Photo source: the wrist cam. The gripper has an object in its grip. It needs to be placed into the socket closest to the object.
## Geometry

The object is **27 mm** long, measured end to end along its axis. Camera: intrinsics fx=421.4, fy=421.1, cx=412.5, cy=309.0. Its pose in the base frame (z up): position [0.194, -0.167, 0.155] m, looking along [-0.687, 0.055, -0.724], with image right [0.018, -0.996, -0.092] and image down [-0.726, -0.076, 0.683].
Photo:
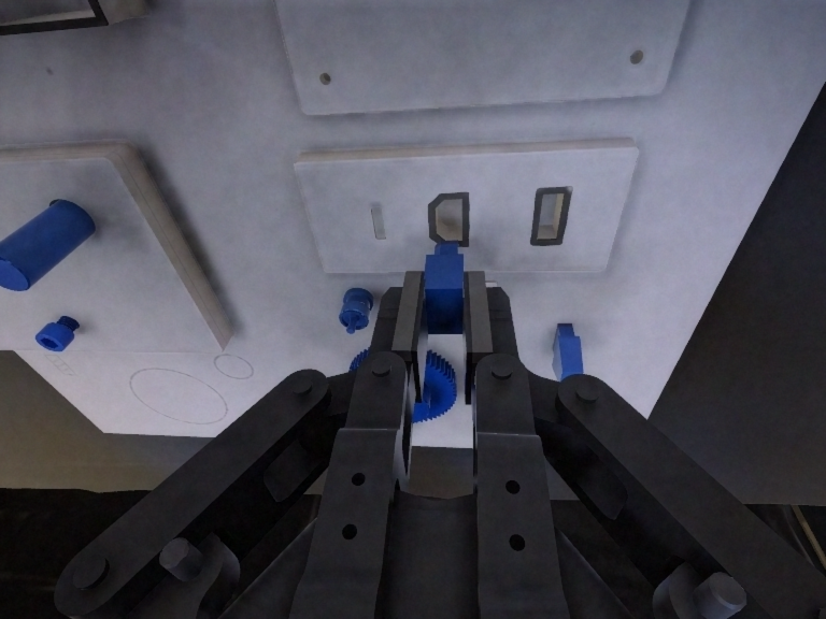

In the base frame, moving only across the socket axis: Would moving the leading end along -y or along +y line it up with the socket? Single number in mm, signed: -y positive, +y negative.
-0.1
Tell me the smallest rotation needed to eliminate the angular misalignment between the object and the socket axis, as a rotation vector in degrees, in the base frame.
[-1, 3, 0]
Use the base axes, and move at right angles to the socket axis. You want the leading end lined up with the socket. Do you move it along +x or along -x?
+x
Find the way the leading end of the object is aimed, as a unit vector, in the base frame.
[0.05, 0.01, -1.00]
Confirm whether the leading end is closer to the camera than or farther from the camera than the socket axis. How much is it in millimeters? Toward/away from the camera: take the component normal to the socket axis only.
5.6 mm farther
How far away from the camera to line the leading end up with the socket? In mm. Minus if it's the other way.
-5.6
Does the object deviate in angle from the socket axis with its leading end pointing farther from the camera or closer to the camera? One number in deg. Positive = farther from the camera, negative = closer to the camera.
-3
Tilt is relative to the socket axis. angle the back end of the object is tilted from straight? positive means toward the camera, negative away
-3°
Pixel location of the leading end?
(447, 258)
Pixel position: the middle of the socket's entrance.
(449, 221)
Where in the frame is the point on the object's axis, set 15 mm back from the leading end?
(445, 287)
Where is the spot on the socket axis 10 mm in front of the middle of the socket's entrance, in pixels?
(448, 236)
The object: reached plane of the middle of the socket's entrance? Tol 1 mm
no
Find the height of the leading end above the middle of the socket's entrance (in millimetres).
16.4
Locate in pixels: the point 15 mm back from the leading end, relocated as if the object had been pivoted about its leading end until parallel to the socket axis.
(445, 285)
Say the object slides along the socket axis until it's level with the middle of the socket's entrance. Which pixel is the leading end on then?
(448, 233)
